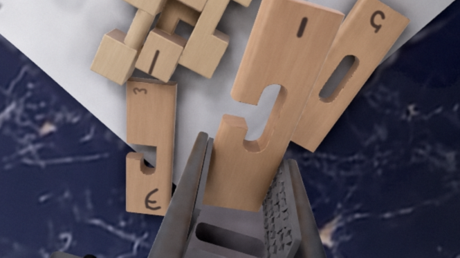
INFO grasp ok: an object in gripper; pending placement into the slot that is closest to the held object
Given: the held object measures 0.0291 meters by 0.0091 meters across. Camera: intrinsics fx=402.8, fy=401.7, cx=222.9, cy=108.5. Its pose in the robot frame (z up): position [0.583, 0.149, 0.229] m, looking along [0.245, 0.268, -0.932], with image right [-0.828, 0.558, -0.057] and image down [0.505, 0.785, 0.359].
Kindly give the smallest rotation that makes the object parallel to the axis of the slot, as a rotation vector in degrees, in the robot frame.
[3, -3, 0]
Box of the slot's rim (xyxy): [195, 222, 265, 257]
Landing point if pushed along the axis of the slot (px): (216, 231)

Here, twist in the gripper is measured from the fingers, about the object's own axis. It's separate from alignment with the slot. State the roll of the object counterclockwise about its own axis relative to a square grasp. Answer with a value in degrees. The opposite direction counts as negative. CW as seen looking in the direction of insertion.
12
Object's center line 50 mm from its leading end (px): (266, 103)

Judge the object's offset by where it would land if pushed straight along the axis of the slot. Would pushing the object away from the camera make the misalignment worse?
Yes

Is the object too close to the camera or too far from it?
Too far

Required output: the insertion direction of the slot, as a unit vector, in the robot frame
[0.78, 0.62, 0.00]

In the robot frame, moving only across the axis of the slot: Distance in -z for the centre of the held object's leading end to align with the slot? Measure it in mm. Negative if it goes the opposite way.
-3.1
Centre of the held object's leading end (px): (228, 201)
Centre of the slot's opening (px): (230, 239)

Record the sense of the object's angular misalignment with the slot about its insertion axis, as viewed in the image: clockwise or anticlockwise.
anticlockwise

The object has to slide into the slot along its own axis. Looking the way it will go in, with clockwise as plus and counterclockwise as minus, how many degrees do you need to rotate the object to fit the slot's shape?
+12°
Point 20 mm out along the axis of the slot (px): (244, 203)

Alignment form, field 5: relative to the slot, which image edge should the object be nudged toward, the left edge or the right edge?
Right edge
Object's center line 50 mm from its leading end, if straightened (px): (266, 100)
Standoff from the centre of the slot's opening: 16.5 mm
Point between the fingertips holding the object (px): (238, 171)

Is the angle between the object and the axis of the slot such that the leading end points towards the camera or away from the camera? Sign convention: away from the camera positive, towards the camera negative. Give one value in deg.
4

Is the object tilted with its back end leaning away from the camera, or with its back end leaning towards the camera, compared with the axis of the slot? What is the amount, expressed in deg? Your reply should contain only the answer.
Towards, 4 degrees
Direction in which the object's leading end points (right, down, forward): [-0.29, 0.86, 0.43]
